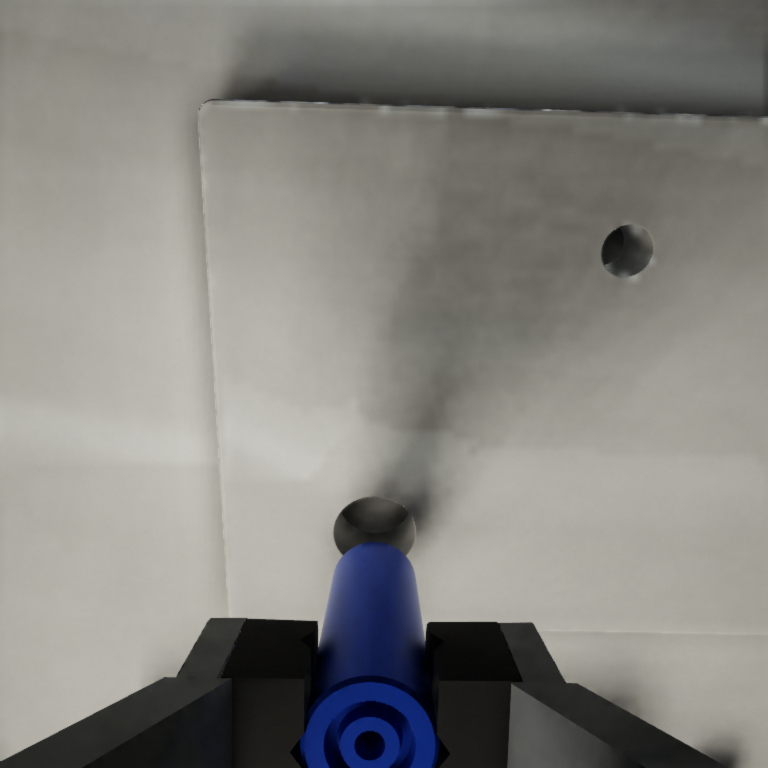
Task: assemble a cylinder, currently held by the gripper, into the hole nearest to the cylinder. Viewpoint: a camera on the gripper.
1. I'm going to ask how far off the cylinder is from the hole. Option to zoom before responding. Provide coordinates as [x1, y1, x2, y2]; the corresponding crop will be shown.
[180, 398, 550, 768]
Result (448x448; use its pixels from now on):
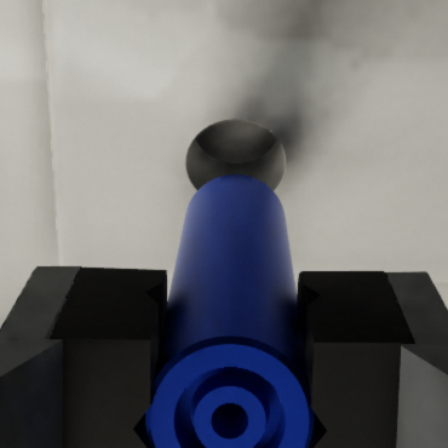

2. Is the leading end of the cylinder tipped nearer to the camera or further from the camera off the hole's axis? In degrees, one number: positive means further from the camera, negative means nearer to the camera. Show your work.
Leading end at (235, 222)
30 mm back along its center line: (232, 318)
If it were straight, that would be at (233, 374)
The difference has a component of 50.5 px nearer to the camera
At about 6.57 px/mm, that's 50.5 / 6.57 = 7.7 mm
Its tail end leans asin(7.7 / 30) = 15° that way, so its leading end points further from the camera
Answer: 15

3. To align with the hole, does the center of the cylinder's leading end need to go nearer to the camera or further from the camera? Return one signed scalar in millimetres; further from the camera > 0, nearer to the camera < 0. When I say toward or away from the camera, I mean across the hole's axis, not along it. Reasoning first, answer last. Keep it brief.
Leading end at (235, 222), hole at (235, 163)
Gap along the axis ≈ 10.0 mm
Pushed straight in, it lands at (235, 186)
Its miss has a component of 22.8 px further from the camera
Scale that way ≈ 5.06 px/mm
Offset = 22.8 / 5.06 = 4.5 mm
Answer: -4.5

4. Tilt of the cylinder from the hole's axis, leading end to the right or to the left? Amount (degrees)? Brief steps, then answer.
Leading end at (235, 222)
30 mm back along its center line: (232, 318)
If it were straight, that would be at (233, 374)
The difference has a component of 1.5 px to the left
At about 8.26 px/mm, that's 1.5 / 8.26 = 0.2 mm
Its tail end leans asin(0.2 / 30) = 0° that way
Answer: 0°
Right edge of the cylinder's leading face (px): (285, 223)
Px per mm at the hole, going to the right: 5.9
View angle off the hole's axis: 32°
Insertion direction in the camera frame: [-0.01, -0.32, 0.95]
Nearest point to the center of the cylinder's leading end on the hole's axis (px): (235, 198)
